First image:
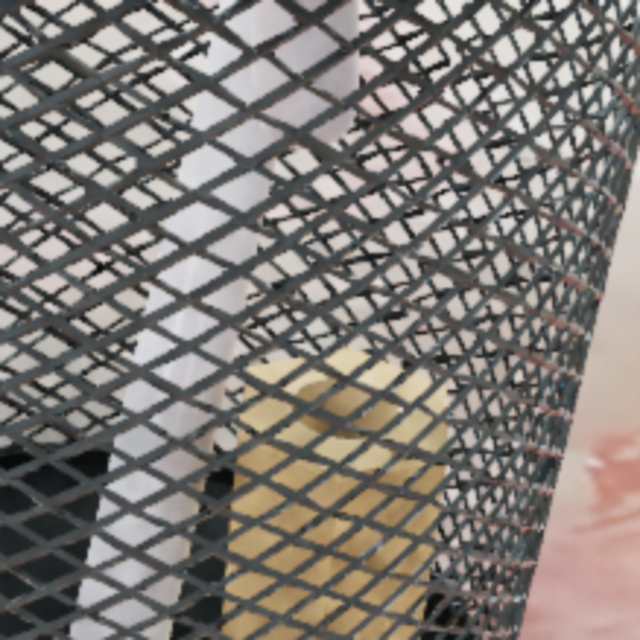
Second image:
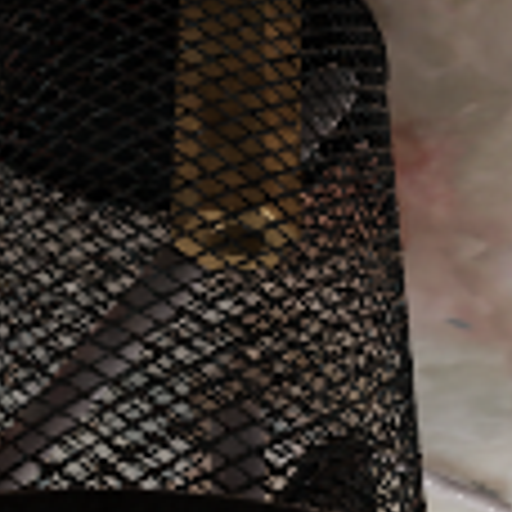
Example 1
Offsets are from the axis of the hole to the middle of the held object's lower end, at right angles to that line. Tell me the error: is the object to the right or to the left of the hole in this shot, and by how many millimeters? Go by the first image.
To the left, 5.0 millimeters
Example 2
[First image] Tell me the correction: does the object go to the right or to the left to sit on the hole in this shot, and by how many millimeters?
To the right, 5.0 millimeters
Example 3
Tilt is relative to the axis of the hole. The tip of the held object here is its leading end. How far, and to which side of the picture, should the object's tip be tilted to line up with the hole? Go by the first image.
6° to the left
